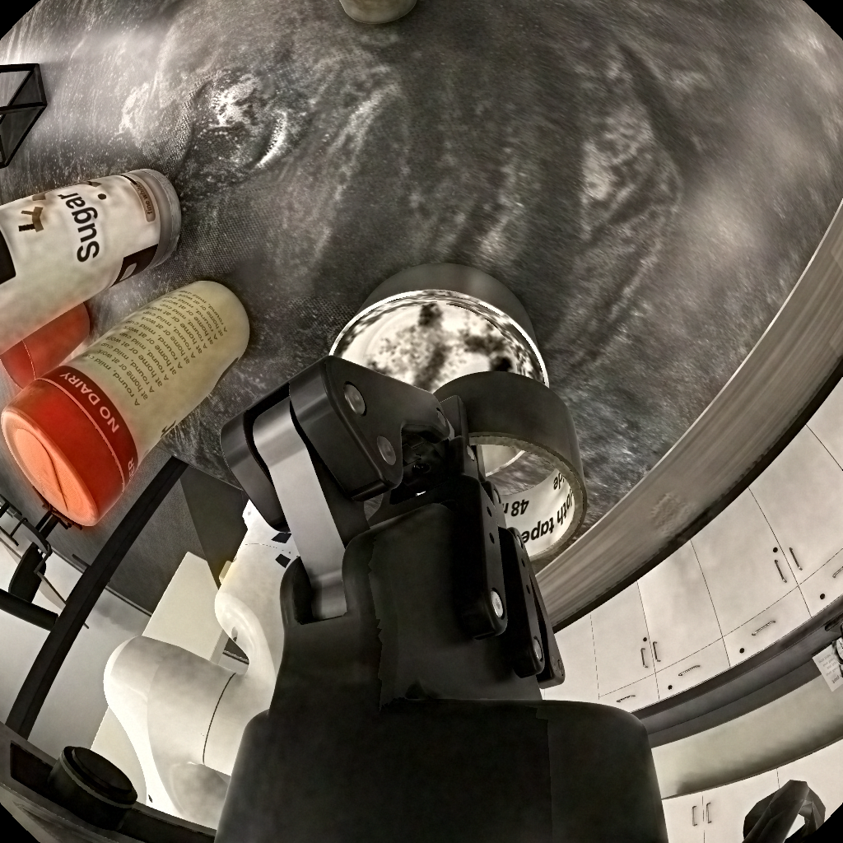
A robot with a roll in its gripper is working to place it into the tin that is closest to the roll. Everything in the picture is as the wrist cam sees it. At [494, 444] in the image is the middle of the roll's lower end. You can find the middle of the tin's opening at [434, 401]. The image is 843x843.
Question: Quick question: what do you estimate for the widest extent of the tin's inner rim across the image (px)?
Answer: 218 px

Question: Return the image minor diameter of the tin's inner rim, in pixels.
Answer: 185 px

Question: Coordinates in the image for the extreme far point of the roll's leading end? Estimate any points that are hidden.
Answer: [487, 500]

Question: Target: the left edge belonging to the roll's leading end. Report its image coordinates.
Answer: [414, 435]

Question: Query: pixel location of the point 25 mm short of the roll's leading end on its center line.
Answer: [492, 475]

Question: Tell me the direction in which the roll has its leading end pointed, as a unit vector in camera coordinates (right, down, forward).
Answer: [0.19, -0.57, 0.80]

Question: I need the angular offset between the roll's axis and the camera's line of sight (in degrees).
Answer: 38.1°

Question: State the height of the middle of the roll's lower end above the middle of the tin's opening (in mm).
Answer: 5 mm

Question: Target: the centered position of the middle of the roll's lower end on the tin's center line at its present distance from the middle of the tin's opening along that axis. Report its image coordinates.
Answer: [433, 406]

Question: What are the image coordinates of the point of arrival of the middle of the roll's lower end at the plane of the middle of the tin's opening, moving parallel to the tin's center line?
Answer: [494, 438]

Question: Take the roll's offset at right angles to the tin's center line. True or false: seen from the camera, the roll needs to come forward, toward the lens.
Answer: True

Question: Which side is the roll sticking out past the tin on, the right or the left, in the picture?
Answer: right

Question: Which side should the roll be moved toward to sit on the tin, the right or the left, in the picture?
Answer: left

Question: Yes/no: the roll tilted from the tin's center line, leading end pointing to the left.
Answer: no

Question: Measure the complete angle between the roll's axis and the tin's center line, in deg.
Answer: 3.8°
